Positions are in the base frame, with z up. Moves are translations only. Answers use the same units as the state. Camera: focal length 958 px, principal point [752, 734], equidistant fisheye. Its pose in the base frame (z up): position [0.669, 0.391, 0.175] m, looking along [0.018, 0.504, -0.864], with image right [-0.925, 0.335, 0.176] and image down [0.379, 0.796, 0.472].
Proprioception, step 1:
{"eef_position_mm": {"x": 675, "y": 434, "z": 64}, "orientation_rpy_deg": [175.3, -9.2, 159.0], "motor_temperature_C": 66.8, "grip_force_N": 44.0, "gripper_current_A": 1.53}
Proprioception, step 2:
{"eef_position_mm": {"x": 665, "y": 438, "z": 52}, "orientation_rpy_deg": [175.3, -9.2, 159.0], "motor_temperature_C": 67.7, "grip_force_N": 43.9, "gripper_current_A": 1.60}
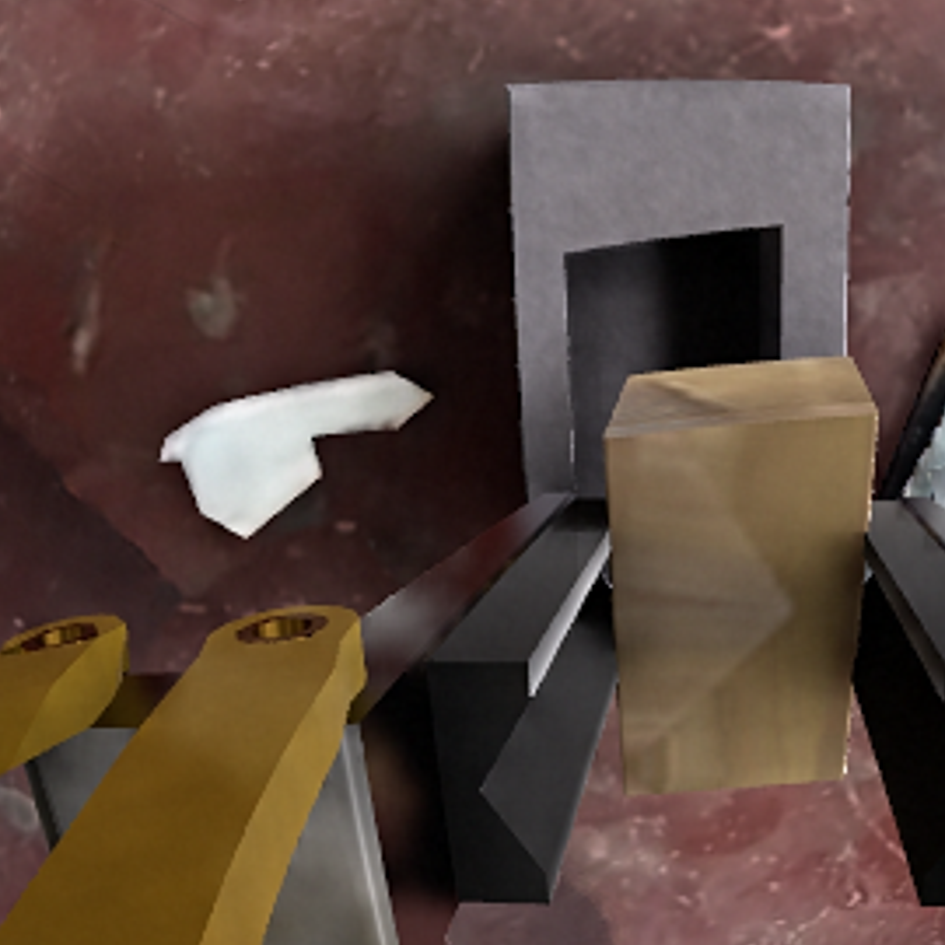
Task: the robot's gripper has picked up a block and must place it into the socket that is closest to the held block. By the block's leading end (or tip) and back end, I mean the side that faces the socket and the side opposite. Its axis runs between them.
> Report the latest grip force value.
43.9 N
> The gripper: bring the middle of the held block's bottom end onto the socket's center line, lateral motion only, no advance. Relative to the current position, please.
{"x": 1, "y": -19, "z": 0}
